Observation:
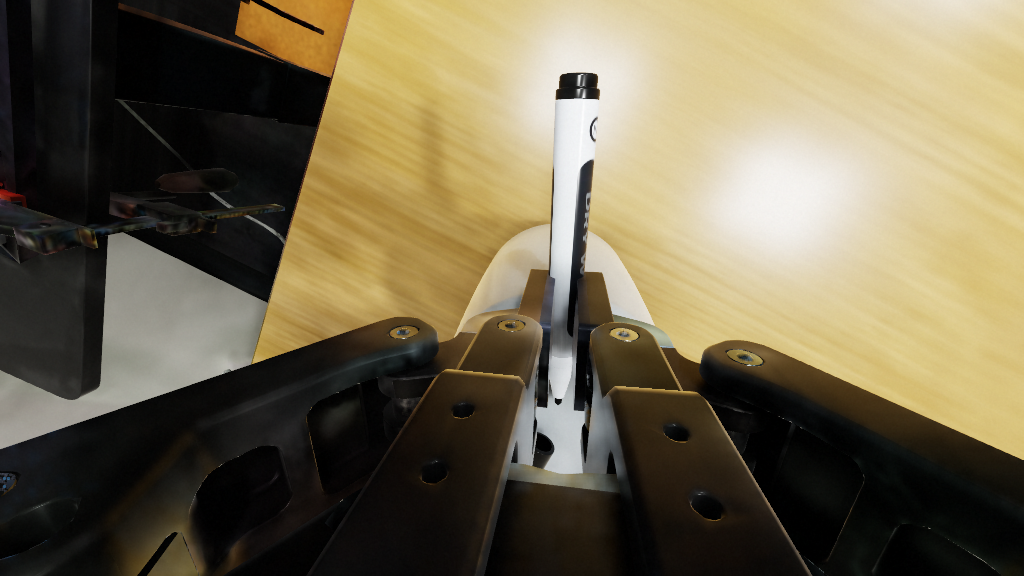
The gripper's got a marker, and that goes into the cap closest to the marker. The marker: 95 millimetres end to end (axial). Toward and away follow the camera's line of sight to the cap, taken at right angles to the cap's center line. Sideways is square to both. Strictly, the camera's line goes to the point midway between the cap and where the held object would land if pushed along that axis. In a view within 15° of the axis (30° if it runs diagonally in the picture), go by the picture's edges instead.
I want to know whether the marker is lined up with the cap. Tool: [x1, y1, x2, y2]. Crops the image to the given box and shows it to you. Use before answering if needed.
[470, 300, 650, 480]
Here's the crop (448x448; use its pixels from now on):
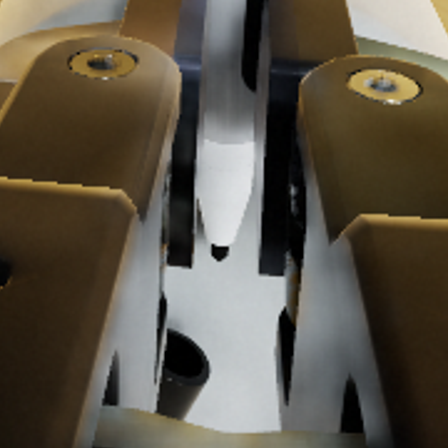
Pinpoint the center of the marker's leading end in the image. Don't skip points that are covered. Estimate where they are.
(218, 262)
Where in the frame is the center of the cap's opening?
(177, 355)
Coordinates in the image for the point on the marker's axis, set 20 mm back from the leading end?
(226, 131)
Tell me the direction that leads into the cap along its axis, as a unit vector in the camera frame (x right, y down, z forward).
[-0.39, 0.86, 0.32]
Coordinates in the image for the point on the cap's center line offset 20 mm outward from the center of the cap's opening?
(243, 238)
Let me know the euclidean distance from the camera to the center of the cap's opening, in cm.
13.7 cm
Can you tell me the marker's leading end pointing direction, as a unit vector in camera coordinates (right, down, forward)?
[0.00, 0.92, 0.38]
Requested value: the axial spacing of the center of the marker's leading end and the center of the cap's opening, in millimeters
13.1
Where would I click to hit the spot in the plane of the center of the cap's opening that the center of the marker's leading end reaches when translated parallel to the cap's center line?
(177, 336)
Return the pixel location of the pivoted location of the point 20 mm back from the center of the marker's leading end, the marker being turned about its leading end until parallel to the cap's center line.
(287, 140)
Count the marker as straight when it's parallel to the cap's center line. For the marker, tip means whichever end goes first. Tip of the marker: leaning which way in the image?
Right
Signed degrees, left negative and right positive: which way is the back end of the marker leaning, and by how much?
-19.8°
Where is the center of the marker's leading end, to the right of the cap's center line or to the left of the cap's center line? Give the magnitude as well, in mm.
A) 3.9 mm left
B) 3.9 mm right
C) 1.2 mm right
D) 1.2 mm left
D
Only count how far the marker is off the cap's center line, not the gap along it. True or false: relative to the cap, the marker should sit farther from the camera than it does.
False
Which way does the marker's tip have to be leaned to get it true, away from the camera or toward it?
Toward
